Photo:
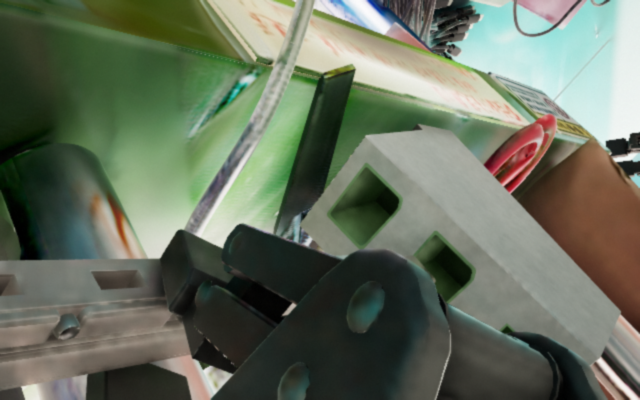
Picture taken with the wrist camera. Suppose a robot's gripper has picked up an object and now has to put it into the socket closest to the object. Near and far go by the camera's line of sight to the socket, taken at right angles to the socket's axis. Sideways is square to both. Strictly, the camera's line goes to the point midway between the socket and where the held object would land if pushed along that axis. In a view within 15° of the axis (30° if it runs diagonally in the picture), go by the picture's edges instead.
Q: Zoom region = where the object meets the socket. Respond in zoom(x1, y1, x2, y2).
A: zoom(340, 180, 500, 340)
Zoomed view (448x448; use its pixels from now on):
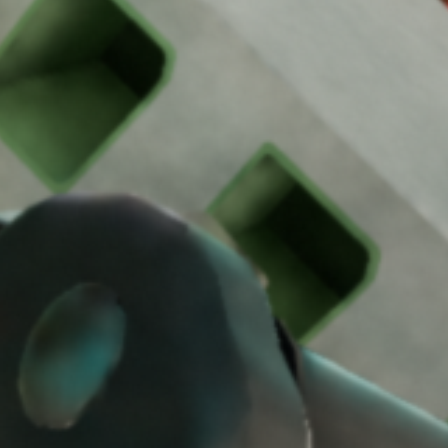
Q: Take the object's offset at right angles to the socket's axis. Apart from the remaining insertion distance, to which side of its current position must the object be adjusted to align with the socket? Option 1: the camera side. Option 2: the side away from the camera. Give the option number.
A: 1
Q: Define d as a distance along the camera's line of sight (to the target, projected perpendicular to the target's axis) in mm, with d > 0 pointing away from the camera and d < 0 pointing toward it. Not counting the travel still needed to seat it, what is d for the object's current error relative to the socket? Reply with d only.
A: 5.1
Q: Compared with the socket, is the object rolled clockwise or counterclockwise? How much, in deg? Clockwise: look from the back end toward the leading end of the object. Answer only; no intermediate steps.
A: Counterclockwise, 1°
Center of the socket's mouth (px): (261, 272)
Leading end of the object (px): (192, 296)
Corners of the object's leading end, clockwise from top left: (207, 206), (275, 281), (176, 386), (112, 311)
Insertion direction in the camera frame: [0.52, -0.13, 0.84]
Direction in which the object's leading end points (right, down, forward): [0.56, 0.06, 0.83]
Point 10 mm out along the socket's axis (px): (228, 292)
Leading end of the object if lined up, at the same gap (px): (233, 289)
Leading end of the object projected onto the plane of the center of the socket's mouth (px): (221, 279)
